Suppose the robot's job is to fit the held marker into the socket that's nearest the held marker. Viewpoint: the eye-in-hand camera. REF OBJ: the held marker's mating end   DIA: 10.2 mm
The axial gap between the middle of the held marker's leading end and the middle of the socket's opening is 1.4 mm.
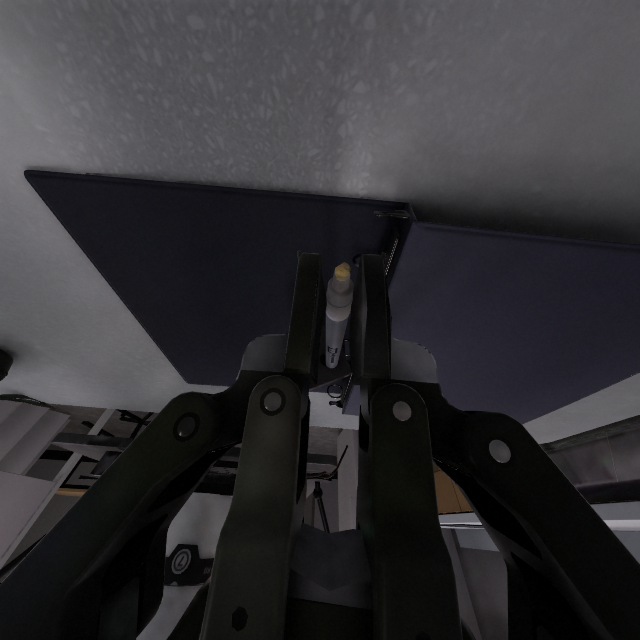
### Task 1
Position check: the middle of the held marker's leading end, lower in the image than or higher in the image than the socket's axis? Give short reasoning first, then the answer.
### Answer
Leading end at (331, 362), socket at (326, 359)
Gap along the axis ≈ 1.4 mm
Pushed straight in, it lands at (331, 362)
Its miss has a component of 3.5 px toward the bottom of the picture
Scale that way ≈ 1.15 px/mm
Offset = 3.5 / 1.15 = 3.0 mm
Answer: lower

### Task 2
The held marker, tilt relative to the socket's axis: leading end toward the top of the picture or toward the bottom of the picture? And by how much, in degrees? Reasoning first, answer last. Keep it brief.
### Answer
Leading end at (331, 362)
50 mm back along its center line: (333, 345)
If it were straight, that would be at (340, 348)
The difference has a component of 3.0 px toward the top of the picture
At about 1.52 px/mm, that's 3.0 / 1.52 = 2.0 mm
Its rear end leans asin(2.0 / 50) = 2° that way, so its leading end points toward the bottom of the picture
Answer: down, 2°
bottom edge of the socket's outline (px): (327, 366)
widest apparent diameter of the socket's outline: 14 px
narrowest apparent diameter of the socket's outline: 14 px
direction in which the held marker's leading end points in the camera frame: [0.02, 0.41, 0.91]
